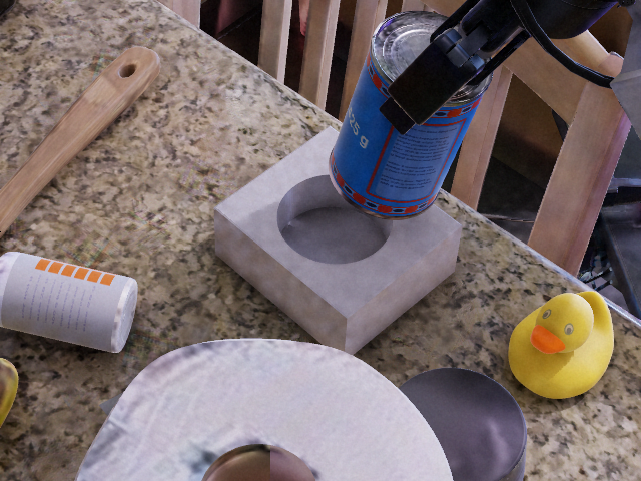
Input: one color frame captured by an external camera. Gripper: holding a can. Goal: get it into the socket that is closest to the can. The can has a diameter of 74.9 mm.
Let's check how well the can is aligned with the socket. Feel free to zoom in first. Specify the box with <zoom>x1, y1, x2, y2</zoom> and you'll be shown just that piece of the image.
<zoom>130, 70, 530, 470</zoom>
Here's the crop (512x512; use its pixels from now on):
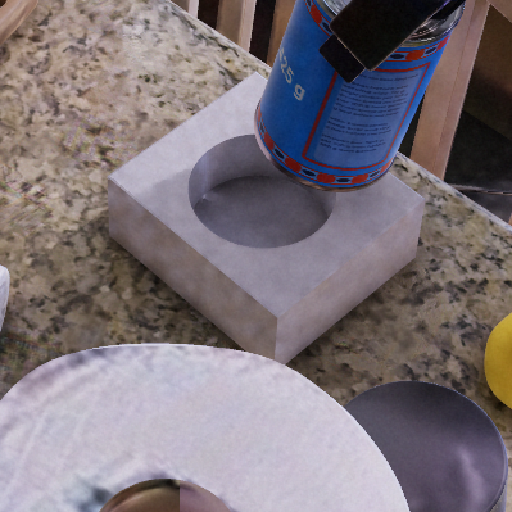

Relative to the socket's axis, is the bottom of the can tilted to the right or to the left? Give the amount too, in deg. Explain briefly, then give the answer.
Bottom at (325, 133)
30 mm back along its center line: (340, 95)
If it were straight, that would be at (329, 93)
The difference has a component of 11.6 px to the right
At about 2.02 px/mm, that's 11.6 / 2.02 = 5.7 mm
Its back end leans asin(5.7 / 30) = 11° that way, so its bottom points to the left
Answer: Left, 11 deg

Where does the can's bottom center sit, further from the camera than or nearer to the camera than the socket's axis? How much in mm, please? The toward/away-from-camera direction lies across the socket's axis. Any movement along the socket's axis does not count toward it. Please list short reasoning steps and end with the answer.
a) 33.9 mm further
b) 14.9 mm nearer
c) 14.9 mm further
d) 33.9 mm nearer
Bottom at (325, 133), socket at (262, 189)
Gap along the axis ≈ 30.3 mm
Pushed straight in, it lands at (321, 172)
Its miss has a component of 22.1 px further from the camera
Scale that way ≈ 1.48 px/mm
Offset = 22.1 / 1.48 = 14.9 mm
Answer: c

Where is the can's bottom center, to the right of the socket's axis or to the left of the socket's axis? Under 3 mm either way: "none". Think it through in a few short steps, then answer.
Bottom at (325, 133), socket at (262, 189)
Gap along the axis ≈ 30.3 mm
Pushed straight in, it lands at (321, 172)
Its miss has a component of 57.6 px to the right
Scale that way ≈ 1.93 px/mm
Offset = 57.6 / 1.93 = 29.8 mm
Answer: Right
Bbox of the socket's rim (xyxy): [187, 133, 336, 248]
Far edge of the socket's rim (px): (267, 134)
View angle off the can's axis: 43 deg
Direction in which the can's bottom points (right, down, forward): [-0.22, 0.59, 0.78]
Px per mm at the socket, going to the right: 1.9
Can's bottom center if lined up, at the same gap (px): (264, 151)
